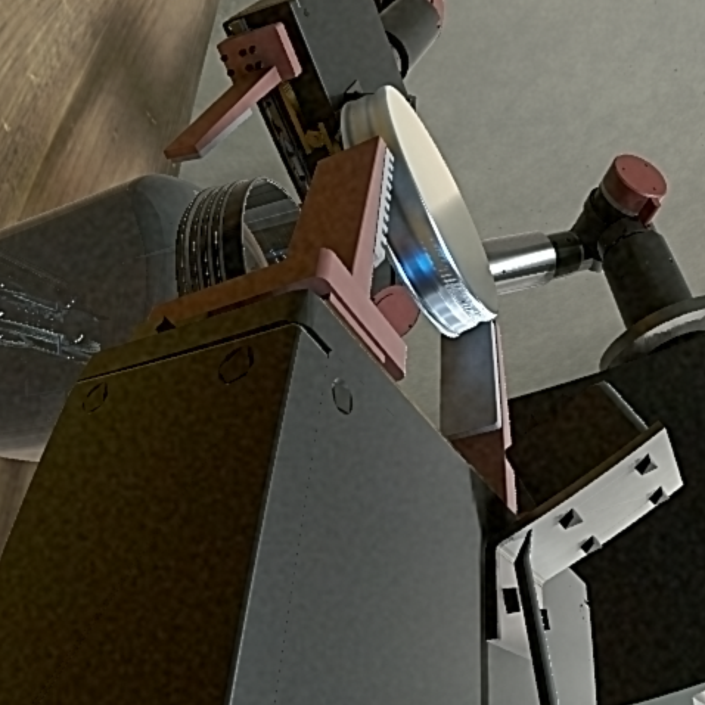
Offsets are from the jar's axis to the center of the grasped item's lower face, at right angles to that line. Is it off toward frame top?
Yes
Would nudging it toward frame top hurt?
Yes
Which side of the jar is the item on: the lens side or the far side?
the far side
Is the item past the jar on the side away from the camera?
Yes
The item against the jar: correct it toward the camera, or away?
toward the camera
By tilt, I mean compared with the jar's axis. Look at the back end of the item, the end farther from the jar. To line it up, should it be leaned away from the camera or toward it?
Away
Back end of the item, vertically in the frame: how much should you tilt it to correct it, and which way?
8°, down
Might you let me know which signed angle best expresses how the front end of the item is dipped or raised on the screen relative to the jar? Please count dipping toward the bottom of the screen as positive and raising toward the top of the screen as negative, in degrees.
+8°
